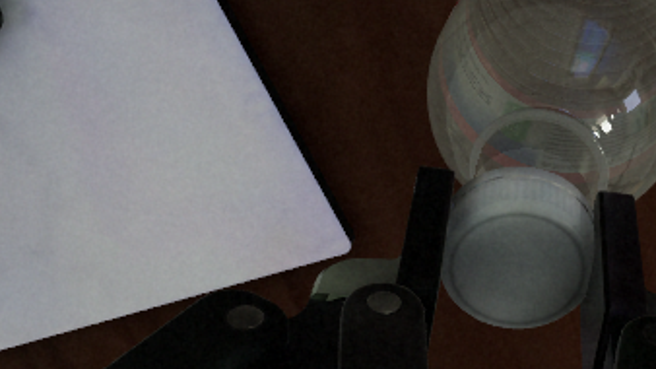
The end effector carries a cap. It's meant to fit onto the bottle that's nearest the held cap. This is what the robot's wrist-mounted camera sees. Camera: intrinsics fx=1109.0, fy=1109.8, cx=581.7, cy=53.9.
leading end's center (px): (519, 231)
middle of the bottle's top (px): (530, 201)
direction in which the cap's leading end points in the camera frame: [-0.03, -0.43, 0.90]
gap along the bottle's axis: 16.8 mm
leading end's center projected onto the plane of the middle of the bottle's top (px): (531, 183)
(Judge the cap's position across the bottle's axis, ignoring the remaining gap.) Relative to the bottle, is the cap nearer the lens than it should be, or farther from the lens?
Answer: Nearer
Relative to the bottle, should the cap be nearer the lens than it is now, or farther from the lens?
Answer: Farther
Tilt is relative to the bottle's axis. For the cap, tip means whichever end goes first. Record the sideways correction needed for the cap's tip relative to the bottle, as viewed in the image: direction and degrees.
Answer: Right, 7°
